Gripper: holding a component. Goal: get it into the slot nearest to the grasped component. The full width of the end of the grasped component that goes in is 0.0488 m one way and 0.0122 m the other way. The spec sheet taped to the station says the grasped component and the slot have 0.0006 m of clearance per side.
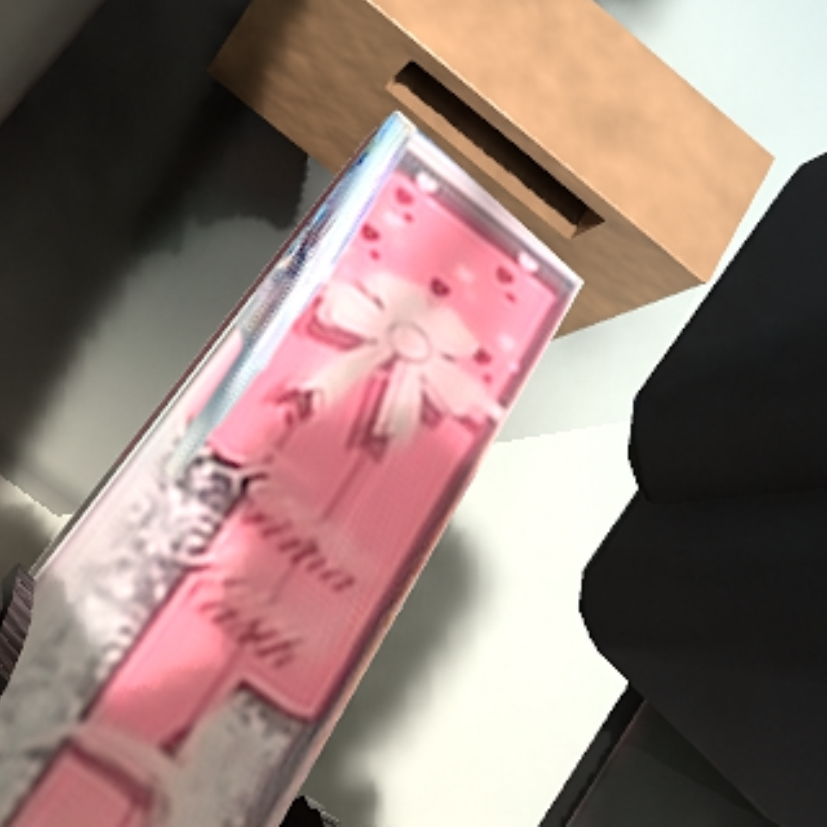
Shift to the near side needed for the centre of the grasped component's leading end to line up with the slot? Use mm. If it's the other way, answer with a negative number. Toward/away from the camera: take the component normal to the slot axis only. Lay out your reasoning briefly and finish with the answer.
Leading end at (474, 208), slot at (493, 153)
Gap along the axis ≈ 15.2 mm
Pushed straight in, it lands at (511, 152)
Its miss has a component of 10.2 px to the near side
Scale that way ≈ 3.03 px/mm
Offset = 10.2 / 3.03 = 3.4 mm
=> -3.4
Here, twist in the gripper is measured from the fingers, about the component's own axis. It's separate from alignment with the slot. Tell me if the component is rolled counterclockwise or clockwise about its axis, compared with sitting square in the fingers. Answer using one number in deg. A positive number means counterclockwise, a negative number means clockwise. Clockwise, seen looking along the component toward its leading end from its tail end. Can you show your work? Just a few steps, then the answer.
Across its leading end, its midline runs from (381, 122) to (565, 292)
Square in the fingers, that would run from (379, 124) to (568, 290)
So it's rolled about 2° clockwise
=> -2
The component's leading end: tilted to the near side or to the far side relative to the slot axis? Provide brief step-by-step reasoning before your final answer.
Leading end at (474, 208)
50 mm back along its center line: (352, 392)
If it were straight, that would be at (342, 413)
The difference has a component of 18.9 px to the near side
At about 2.06 px/mm, that's 18.9 / 2.06 = 9.2 mm
Its tail end leans asin(9.2 / 50) = 11° that way, so its leading end points to the far side
=> far side
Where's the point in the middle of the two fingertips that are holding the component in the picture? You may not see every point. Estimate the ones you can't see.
(133, 712)
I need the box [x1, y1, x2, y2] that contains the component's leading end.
[365, 107, 586, 302]
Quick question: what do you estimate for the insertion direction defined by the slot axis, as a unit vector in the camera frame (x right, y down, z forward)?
[0.54, -0.77, 0.33]
